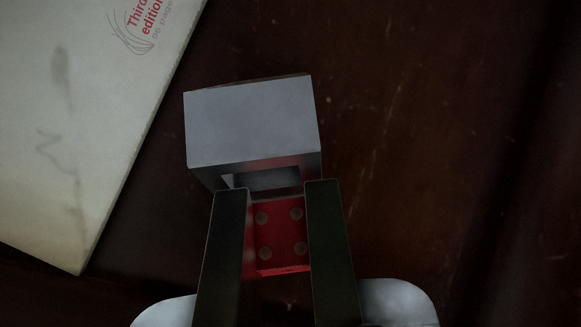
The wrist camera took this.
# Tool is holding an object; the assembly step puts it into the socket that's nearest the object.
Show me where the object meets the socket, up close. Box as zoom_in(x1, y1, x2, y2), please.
zoom_in(200, 140, 380, 320)
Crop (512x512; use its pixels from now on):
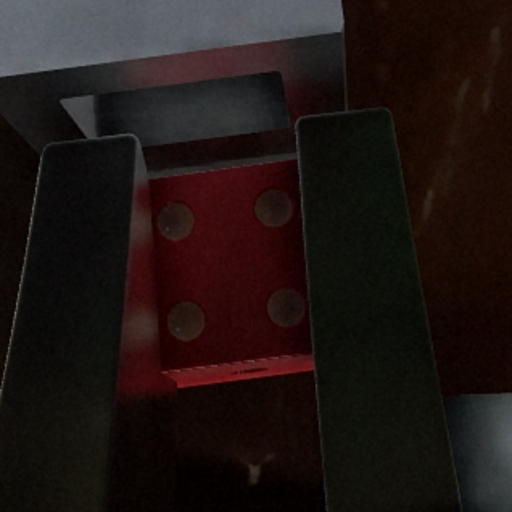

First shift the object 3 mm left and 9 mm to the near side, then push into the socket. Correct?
Yes. It's already straight, so go ahead.

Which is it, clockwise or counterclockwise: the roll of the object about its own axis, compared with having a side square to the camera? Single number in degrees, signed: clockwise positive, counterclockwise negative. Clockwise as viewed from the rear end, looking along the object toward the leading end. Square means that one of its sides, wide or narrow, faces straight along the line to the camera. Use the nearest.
-4
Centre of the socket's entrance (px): (182, 114)
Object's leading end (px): (228, 187)
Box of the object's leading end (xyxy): [123, 154, 321, 216]
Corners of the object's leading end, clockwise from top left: (123, 180), (314, 154), (321, 193), (153, 216)
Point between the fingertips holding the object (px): (232, 220)
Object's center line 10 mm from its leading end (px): (243, 310)
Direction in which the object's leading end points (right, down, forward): [-0.12, -0.95, 0.30]

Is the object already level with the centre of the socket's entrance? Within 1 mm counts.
No
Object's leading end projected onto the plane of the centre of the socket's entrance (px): (223, 141)
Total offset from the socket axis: 10 mm
